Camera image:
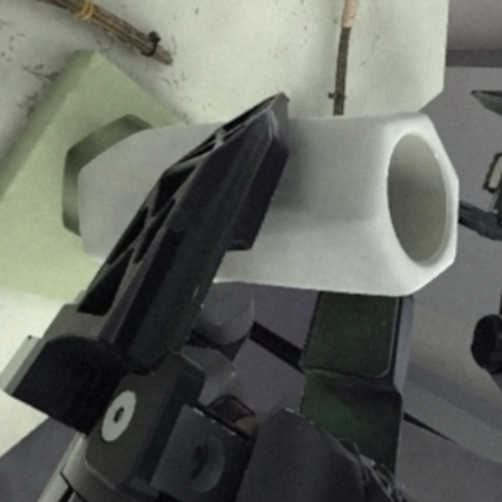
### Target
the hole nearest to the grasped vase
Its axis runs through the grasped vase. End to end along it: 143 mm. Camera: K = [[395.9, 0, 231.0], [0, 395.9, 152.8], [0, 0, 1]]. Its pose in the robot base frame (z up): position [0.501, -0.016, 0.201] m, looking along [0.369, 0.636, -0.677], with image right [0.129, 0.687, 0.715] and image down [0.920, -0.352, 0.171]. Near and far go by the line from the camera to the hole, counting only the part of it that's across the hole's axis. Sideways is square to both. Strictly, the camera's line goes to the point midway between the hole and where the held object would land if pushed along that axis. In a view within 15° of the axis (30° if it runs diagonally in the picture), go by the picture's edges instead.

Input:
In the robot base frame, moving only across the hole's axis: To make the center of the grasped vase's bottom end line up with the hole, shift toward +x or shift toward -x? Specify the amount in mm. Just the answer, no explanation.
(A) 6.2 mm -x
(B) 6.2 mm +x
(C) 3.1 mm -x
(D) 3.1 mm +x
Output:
A

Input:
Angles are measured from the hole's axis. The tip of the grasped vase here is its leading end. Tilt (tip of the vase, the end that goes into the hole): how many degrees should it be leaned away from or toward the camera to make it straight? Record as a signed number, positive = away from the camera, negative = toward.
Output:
-14°

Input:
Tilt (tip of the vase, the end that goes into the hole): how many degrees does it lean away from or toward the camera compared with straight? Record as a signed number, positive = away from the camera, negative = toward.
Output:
14°

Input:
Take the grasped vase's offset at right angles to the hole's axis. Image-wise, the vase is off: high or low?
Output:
Low

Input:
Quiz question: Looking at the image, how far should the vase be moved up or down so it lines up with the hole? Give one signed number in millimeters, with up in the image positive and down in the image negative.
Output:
+6.0 mm

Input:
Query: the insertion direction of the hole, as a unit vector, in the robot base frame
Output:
[0.00, 0.00, -1.00]

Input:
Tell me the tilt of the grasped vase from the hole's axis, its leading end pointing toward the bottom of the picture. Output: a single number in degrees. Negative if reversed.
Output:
+12

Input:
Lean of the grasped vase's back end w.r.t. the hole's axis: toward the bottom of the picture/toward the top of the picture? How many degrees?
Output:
Up, 12°

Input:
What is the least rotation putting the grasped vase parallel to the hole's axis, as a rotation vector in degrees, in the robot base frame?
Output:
[-1, 18, 0]

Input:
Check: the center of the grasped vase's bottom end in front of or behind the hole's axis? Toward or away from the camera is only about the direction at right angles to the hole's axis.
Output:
Behind

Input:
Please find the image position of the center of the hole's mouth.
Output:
(125, 183)

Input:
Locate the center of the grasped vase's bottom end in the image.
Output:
(145, 204)

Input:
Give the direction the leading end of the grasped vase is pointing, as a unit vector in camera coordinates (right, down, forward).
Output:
[-0.62, 0.11, 0.77]

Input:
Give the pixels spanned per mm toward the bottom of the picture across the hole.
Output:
1.9

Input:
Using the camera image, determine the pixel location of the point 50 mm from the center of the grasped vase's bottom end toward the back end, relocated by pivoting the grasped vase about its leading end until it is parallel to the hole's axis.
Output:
(211, 235)

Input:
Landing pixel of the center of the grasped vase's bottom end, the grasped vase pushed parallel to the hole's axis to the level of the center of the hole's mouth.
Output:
(124, 195)
